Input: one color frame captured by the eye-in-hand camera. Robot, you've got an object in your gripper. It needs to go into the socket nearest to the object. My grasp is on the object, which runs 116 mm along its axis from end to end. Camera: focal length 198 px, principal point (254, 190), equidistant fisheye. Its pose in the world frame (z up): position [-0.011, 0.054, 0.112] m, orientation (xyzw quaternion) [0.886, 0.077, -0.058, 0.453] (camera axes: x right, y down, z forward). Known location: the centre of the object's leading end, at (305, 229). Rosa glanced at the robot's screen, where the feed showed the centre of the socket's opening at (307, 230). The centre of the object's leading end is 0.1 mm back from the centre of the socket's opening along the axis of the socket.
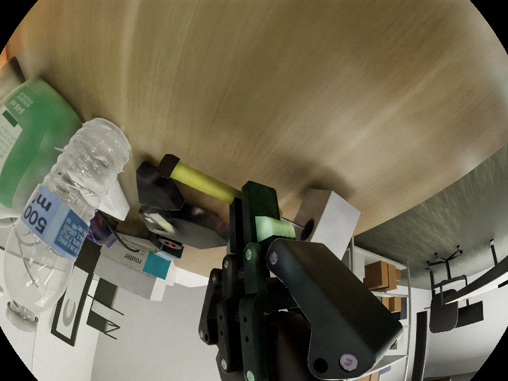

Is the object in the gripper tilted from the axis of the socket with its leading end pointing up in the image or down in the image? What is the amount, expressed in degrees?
Up, 2.3 degrees
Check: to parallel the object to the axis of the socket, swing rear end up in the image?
Yes
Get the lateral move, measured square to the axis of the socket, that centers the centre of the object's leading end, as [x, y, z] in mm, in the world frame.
[1.0, 1.7, 1.6]
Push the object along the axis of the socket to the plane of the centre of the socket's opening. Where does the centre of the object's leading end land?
(305, 229)
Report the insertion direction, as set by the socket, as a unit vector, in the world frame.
[0.87, -0.49, 0.00]
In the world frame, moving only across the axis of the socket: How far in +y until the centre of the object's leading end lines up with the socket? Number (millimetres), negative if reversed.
2
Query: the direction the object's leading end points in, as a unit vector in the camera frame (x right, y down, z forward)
[0.82, 0.41, 0.41]
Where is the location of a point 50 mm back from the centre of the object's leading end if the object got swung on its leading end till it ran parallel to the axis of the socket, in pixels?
(254, 202)
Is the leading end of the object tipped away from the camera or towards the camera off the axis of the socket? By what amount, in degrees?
Away, 2.6 degrees
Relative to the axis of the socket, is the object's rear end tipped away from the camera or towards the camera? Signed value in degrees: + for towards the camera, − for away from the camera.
2.6
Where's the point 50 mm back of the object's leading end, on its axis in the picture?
(254, 206)
